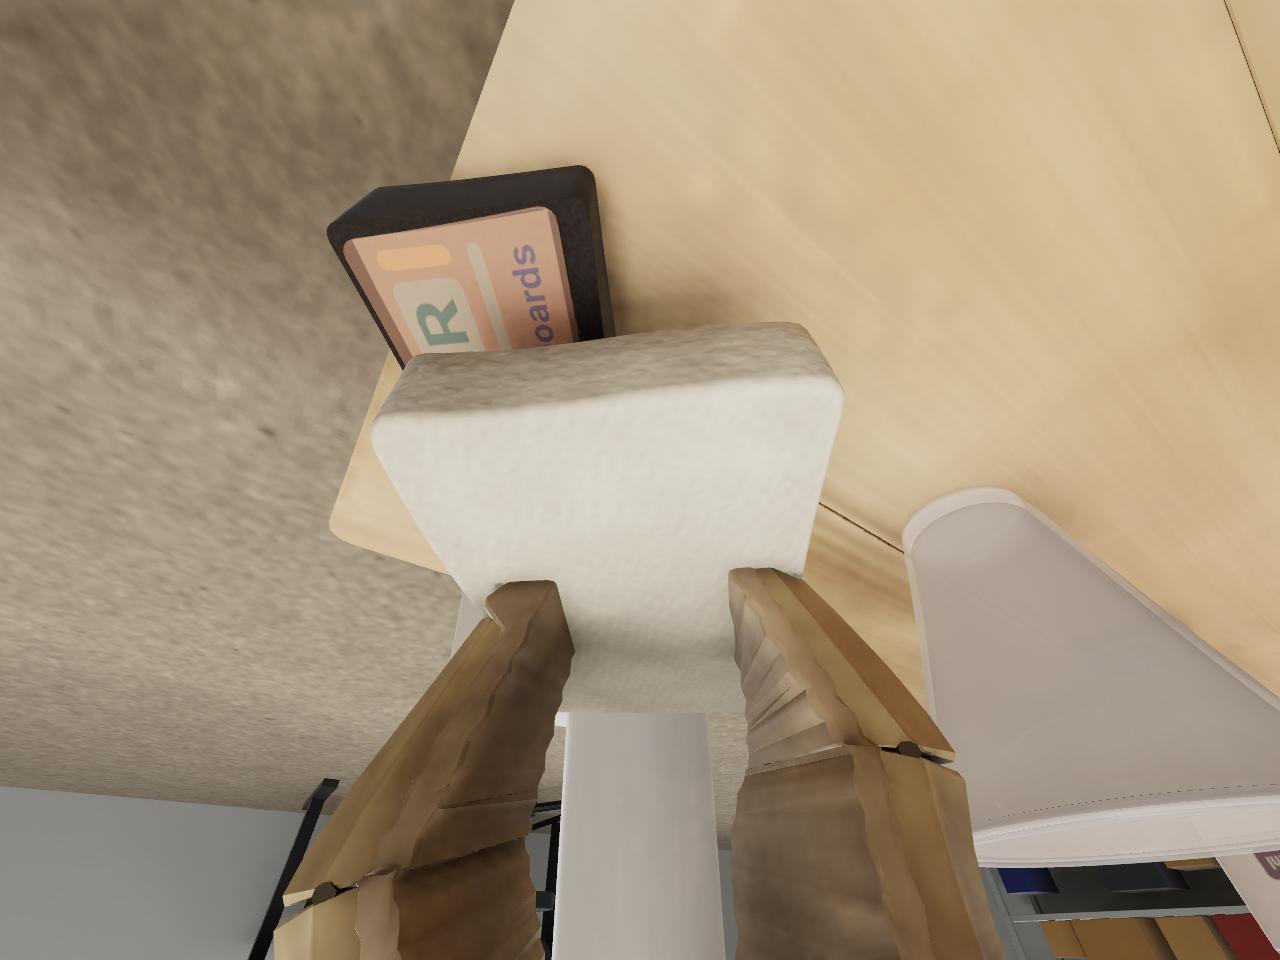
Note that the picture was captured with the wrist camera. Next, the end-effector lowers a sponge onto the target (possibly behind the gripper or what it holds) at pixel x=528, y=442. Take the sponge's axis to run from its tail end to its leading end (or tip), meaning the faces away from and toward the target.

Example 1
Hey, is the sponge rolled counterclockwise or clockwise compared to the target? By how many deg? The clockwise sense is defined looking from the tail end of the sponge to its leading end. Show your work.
Across its leading end, its midline runs from [496, 559] to [778, 534]
Matched to the target, that would run from [495, 556] to [778, 536]
So it's rolled about 2° counterclockwise
So: counterclockwise, 2°

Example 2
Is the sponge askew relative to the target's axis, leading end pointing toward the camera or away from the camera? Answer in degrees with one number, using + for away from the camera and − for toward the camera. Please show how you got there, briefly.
If it were straight, the sponge would be seen about 54° from end-on
It's seen about 51° from end-on
Its tail end leans 54 - 51 = 3° toward the camera, so its leading end points away from the camera
So: +3

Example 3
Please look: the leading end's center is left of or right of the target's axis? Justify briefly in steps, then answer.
Leading end at [635, 546], target at [528, 442]
Gap along the axis ≈ 38.2 mm
Pushed straight on, it lands at [634, 447]
Its miss has a component of 106.1 px right
Scale that way ≈ 3.24 px/mm
Offset = 106.1 / 3.24 = 32.7 mm
So: right

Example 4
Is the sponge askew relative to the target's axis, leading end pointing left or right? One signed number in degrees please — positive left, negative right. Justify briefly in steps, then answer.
Leading end at [635, 546]
20 mm back along its center line: [636, 615]
If it were straight, that would be at [635, 618]
The difference has a component of 0.3 px right
At about 4.36 px/mm, that's 0.3 / 4.36 = 0.1 mm
Its tail end leans asin(0.1 / 20) = 0° that way
So: 0
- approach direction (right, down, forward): [-0.01, -0.72, 0.70]
